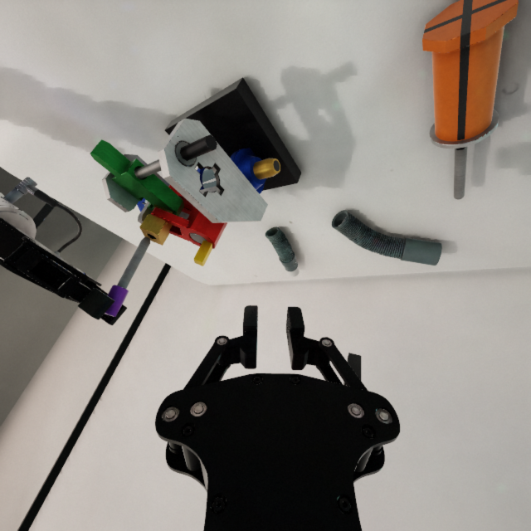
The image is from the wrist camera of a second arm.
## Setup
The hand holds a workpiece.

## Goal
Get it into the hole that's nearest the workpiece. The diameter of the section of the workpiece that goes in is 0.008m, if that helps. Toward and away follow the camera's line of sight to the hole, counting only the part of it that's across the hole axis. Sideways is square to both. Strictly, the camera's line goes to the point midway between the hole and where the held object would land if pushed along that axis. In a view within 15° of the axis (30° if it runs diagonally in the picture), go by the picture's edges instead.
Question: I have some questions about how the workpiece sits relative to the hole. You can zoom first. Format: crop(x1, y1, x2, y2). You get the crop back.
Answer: crop(90, 200, 190, 300)
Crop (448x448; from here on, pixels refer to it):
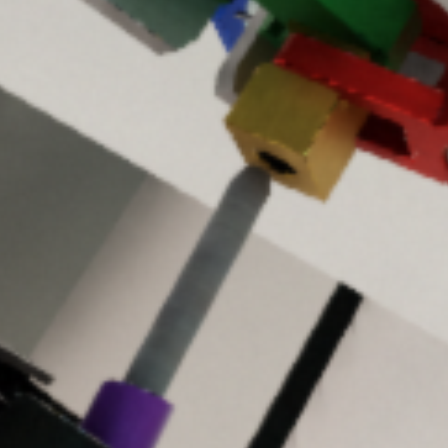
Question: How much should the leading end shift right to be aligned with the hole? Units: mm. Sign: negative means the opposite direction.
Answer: +2.0
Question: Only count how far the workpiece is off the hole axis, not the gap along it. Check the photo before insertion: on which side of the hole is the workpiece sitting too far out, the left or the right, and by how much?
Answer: The left, 2.0 mm
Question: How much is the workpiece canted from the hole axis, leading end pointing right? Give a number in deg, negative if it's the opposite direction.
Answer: -3
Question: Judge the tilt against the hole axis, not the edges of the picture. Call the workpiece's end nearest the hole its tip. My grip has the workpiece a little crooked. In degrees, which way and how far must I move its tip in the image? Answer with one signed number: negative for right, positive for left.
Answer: -3°
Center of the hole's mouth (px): (275, 163)
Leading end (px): (259, 170)
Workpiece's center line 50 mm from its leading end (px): (145, 383)
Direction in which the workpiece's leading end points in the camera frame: [0.27, -0.88, 0.40]
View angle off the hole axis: 72°
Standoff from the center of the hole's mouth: 2.9 mm
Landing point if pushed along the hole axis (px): (266, 159)
